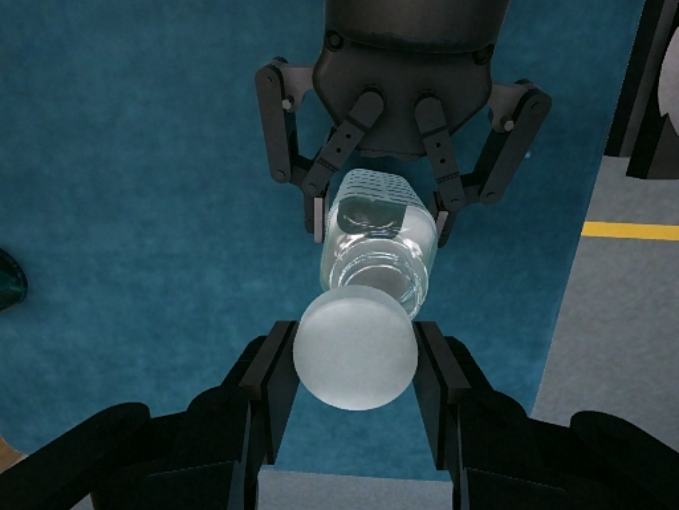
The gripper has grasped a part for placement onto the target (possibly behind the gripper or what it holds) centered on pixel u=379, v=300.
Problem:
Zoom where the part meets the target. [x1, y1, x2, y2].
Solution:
[260, 170, 460, 370]
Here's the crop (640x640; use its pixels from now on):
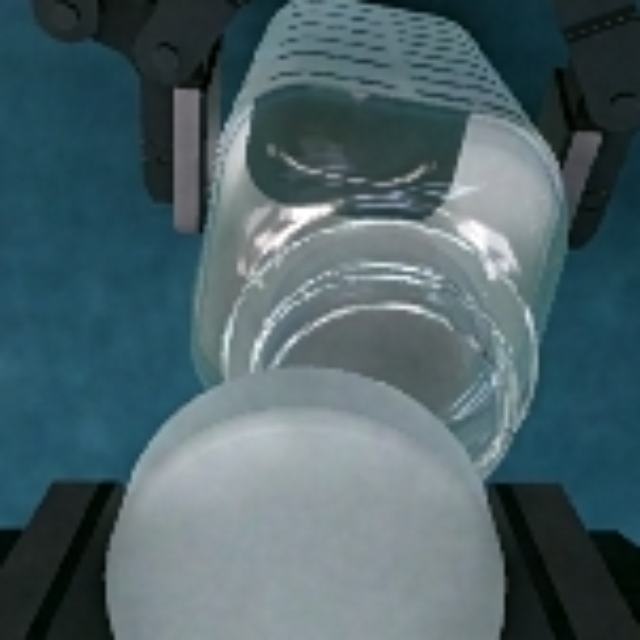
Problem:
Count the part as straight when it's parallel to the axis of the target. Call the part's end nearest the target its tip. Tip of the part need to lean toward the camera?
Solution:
Yes
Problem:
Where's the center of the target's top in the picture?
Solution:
[381, 417]
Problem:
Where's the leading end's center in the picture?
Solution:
[304, 539]
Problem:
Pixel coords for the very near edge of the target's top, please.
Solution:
[381, 300]
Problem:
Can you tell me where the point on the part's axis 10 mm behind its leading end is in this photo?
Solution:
[303, 592]
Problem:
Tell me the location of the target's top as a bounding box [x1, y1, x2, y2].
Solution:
[257, 302, 510, 522]
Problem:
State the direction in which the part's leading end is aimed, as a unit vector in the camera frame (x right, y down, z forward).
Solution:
[0.06, -0.25, 0.97]
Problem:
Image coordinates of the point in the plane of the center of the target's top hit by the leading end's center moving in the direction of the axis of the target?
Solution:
[310, 416]
